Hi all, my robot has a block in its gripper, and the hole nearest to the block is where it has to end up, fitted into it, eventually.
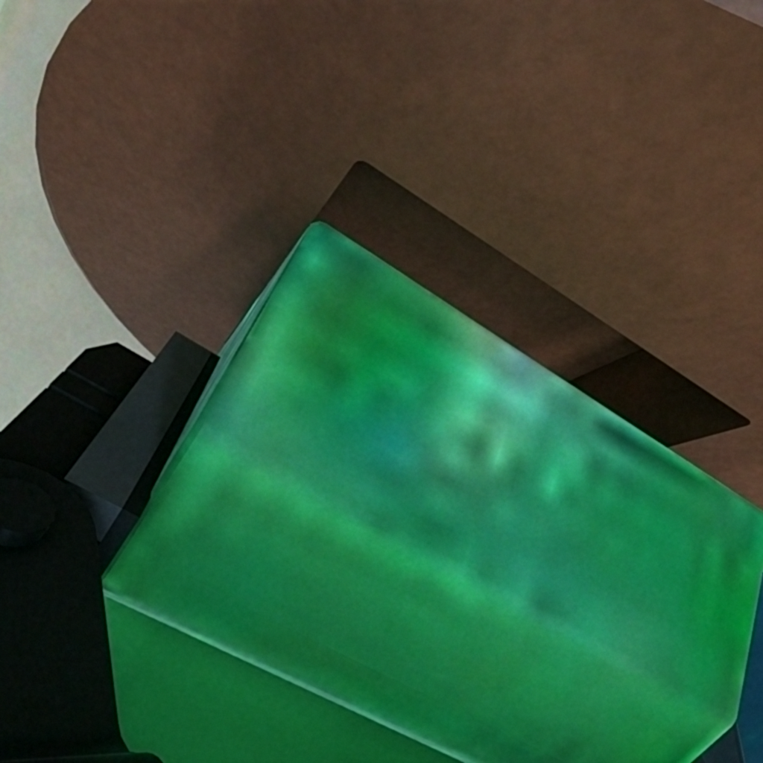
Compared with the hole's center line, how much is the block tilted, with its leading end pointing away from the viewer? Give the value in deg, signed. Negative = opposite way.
-3

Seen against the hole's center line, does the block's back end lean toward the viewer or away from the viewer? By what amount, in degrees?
away, 3°

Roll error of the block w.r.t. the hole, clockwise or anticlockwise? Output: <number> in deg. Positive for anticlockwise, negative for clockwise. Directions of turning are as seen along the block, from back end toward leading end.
+1

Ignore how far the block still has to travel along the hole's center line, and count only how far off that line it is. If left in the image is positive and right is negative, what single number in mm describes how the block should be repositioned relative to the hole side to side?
+1 mm

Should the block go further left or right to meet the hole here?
left

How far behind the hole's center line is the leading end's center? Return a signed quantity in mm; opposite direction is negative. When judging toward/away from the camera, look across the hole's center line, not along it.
-8

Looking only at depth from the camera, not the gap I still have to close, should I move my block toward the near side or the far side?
Toward the far side.

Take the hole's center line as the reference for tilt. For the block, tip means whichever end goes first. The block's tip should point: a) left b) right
a
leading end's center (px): [435, 430]
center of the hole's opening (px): [447, 377]
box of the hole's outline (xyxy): [223, 156, 754, 494]
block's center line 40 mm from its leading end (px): [317, 716]
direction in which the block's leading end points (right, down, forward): [0.39, -0.83, 0.40]

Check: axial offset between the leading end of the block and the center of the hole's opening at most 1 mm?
no
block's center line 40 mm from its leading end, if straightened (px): [334, 723]
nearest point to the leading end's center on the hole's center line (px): [421, 450]
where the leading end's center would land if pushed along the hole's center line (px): [462, 354]
